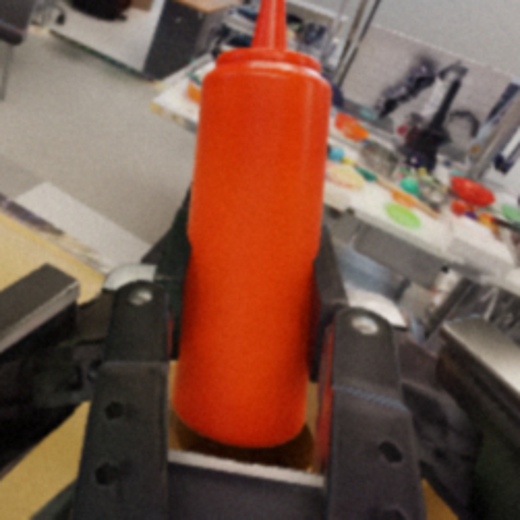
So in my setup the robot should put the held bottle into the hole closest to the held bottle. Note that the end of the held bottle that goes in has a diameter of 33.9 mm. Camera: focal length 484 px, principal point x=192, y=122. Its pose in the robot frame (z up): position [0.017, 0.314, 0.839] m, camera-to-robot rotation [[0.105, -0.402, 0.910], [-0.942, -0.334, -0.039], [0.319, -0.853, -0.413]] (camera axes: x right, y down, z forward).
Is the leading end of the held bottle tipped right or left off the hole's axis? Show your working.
Leading end at x=236, y=413
50 mm back along its center line: x=254, y=215
If it were straight, that would be at x=259, y=222
The difference has a component of 6.6 px left
At about 3.97 px/mm, that's 6.6 / 3.97 = 1.7 mm
Its back end leans asin(1.7 / 50) = 2° that way, so its leading end points right
Final answer: Right
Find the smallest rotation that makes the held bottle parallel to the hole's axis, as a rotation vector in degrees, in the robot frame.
[1, -10, 2]
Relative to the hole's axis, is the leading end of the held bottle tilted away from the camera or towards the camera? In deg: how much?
10° towards
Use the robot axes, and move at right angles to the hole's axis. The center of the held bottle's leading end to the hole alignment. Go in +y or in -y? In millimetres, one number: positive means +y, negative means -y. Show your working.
Move right ≈ 2.3 mm, along [-0.10, -0.95, 0.28]
Move away from the camera ≈ -0.1 mm, along [0.94, -0.18, -0.29]
y: 2.3 × -0.95 + -0.1 × -0.18 = -2.2 mm
Final answer: -2.2
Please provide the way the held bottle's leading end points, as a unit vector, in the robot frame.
[-0.49, -0.23, -0.84]
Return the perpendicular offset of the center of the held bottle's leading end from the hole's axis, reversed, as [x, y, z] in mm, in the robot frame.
[-0.4, -2.2, 0.7]
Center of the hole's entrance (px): x=243, y=429
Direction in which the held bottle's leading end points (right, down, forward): [-0.10, 0.99, -0.09]
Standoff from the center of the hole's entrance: 3.7 mm
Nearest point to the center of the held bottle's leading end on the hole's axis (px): x=245, y=415
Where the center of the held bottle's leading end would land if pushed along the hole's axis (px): x=234, y=427
